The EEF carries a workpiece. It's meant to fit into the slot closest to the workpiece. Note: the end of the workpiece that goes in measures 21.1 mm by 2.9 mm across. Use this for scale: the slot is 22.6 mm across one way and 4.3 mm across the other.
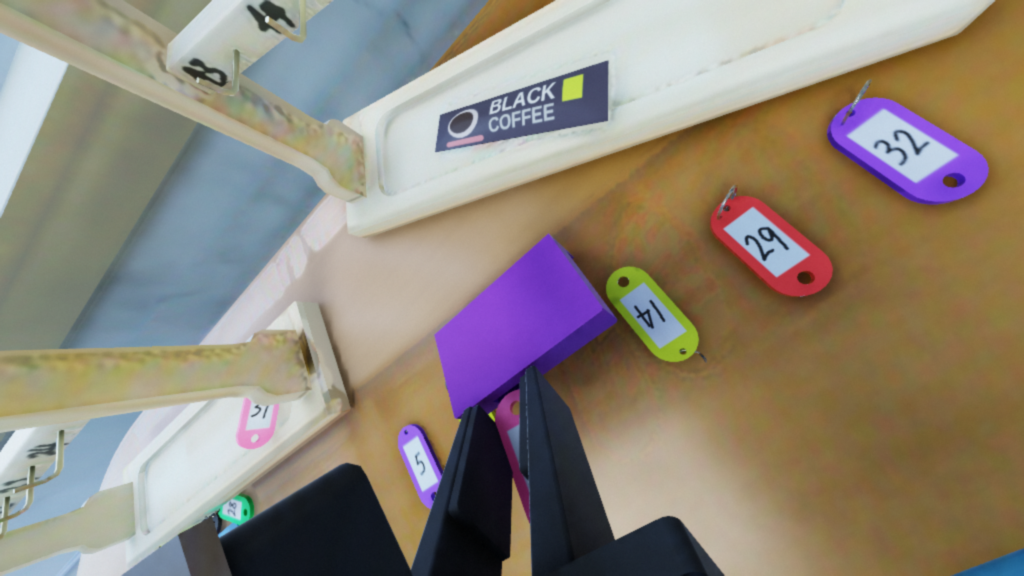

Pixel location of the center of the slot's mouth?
(515, 388)
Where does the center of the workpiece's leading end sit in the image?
(511, 393)
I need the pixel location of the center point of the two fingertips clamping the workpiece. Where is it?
(516, 410)
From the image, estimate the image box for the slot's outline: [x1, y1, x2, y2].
[492, 372, 538, 402]
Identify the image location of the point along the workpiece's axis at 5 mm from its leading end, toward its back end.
(516, 404)
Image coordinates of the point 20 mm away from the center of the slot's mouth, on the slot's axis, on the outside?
(535, 437)
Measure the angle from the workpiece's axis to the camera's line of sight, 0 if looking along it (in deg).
70°
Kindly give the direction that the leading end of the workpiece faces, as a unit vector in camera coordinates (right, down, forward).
[-0.38, -0.71, 0.60]
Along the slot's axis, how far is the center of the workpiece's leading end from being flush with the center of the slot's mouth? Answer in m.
0.002 m
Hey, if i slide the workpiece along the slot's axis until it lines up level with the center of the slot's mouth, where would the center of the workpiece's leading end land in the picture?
(510, 389)
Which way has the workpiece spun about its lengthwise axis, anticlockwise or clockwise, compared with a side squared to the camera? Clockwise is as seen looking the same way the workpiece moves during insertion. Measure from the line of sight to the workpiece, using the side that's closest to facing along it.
Anticlockwise
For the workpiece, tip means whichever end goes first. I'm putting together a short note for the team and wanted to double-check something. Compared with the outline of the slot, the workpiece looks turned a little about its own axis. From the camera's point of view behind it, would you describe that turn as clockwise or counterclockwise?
Clockwise
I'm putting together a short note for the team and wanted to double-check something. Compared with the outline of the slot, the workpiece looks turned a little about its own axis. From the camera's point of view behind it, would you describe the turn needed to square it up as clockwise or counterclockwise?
Counterclockwise
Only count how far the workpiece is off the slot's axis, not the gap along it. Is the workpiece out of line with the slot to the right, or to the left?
left
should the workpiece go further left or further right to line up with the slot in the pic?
further right
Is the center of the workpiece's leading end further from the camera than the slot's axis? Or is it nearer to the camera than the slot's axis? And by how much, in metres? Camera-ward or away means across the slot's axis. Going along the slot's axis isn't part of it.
Nearer, 0.001 m
